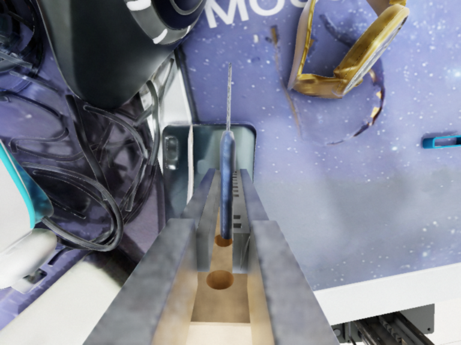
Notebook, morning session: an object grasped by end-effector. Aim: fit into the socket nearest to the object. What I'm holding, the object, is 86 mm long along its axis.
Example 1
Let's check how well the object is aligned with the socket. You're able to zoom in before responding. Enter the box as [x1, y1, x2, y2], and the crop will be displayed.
[160, 150, 280, 270]
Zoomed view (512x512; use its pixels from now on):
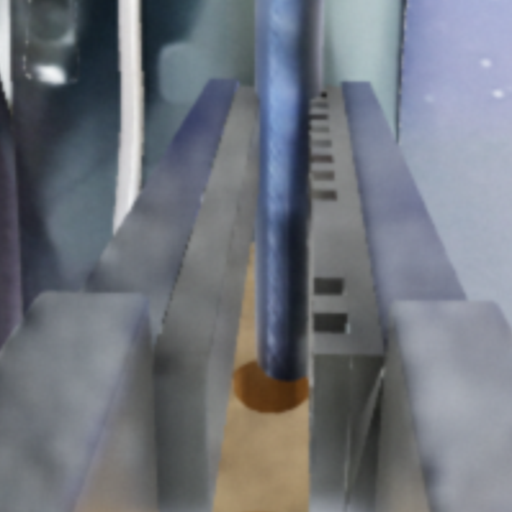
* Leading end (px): (287, 359)
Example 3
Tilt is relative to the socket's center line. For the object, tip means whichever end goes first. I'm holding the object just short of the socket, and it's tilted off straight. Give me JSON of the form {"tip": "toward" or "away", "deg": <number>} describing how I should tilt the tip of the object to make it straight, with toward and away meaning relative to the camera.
{"tip": "toward", "deg": 4}
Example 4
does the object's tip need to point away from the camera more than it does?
no
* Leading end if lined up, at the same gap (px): (273, 377)
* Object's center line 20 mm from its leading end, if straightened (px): (289, 206)
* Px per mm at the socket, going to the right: 8.3
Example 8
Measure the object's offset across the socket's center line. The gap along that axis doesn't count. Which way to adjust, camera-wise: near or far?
Near.
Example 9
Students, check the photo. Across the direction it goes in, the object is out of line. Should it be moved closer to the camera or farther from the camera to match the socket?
Closer
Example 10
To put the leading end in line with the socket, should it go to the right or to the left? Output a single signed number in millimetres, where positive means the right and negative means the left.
-1.8
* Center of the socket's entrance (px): (273, 383)
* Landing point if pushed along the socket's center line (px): (287, 366)
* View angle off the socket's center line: 63°
